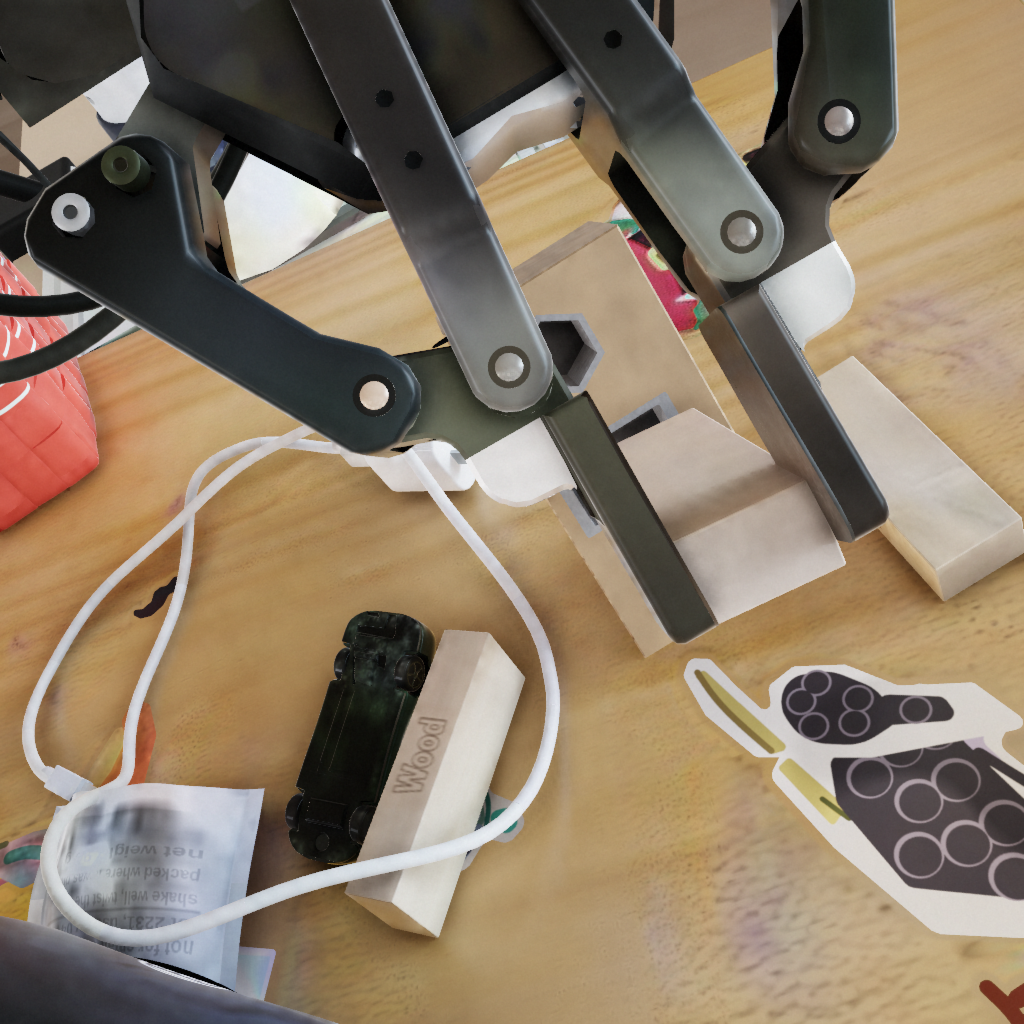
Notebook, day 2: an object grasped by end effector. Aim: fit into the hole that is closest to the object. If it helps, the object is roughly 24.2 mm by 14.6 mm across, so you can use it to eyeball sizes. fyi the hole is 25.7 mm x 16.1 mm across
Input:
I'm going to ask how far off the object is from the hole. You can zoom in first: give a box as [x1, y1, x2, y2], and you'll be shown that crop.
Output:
[440, 320, 760, 640]
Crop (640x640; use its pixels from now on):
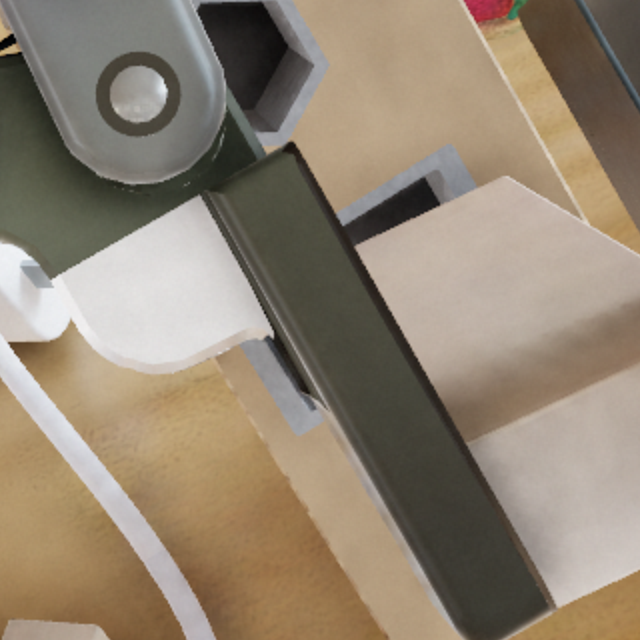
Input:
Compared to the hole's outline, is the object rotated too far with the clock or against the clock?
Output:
with
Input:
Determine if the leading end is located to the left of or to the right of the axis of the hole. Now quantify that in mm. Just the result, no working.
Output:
right, 3 mm
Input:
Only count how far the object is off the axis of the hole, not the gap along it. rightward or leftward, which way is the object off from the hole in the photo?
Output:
rightward
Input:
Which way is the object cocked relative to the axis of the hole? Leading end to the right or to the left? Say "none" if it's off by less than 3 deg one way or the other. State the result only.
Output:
none
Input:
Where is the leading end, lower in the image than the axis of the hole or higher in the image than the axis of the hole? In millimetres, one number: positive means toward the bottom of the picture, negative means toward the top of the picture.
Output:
-4
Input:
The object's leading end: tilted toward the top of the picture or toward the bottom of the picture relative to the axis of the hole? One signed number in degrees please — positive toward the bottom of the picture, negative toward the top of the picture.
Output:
2
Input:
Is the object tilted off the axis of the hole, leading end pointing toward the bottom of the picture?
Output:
yes
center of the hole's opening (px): (373, 291)
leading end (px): (427, 287)
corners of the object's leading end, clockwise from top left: (292, 274), (506, 173), (560, 300), (349, 399)
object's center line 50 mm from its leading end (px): (545, 396)
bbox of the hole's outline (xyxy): [235, 167, 509, 413]
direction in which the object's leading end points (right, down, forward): [-0.08, -0.22, 0.97]
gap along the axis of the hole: 15 mm
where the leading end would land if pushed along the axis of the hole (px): (398, 259)
